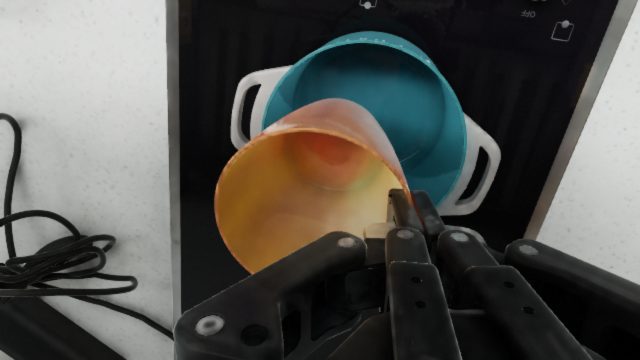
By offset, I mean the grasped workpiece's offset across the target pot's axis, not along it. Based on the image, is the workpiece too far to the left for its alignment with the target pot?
Yes
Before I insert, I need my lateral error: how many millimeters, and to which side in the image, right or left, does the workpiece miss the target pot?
13 mm, left
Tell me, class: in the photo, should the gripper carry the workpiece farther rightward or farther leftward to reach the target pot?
It should carry it farther rightward.
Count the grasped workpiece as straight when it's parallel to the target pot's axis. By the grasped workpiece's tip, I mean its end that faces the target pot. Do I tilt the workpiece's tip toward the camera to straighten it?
No.
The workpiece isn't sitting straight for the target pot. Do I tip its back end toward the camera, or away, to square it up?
Toward
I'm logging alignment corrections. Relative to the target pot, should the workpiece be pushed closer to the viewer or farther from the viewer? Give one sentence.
It should be pushed farther from the viewer.
